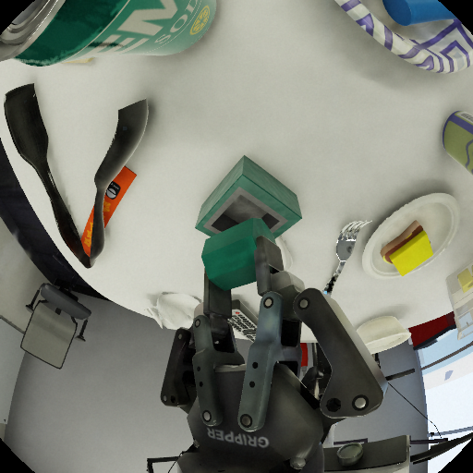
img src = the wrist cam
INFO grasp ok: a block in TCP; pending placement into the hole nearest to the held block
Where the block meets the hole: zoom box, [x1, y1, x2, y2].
[190, 170, 320, 300]
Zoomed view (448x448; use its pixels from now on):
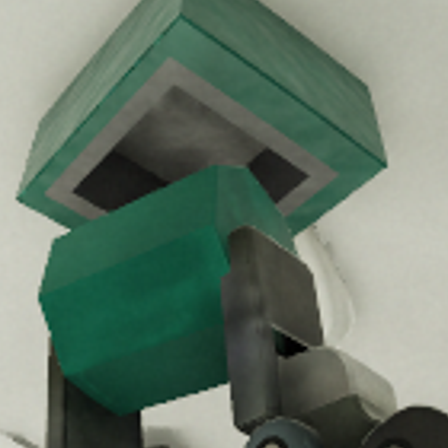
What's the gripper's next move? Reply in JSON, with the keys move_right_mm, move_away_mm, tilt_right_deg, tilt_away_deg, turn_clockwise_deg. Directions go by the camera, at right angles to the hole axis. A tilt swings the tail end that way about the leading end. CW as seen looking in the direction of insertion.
{"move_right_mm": -0.3, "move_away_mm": 0.4, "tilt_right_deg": 1, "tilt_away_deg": 2, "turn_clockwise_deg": -19}
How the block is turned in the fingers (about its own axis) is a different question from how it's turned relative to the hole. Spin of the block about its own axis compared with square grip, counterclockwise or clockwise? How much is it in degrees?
Clockwise, 7°
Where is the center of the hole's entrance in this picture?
[188, 183]
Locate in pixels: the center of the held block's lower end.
[187, 226]
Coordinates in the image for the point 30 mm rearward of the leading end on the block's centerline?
[177, 333]
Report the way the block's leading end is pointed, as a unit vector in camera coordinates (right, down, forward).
[0.09, -0.69, 0.72]
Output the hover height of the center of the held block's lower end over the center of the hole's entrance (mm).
14.5 mm
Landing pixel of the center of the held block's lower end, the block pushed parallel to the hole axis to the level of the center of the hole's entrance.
[189, 182]
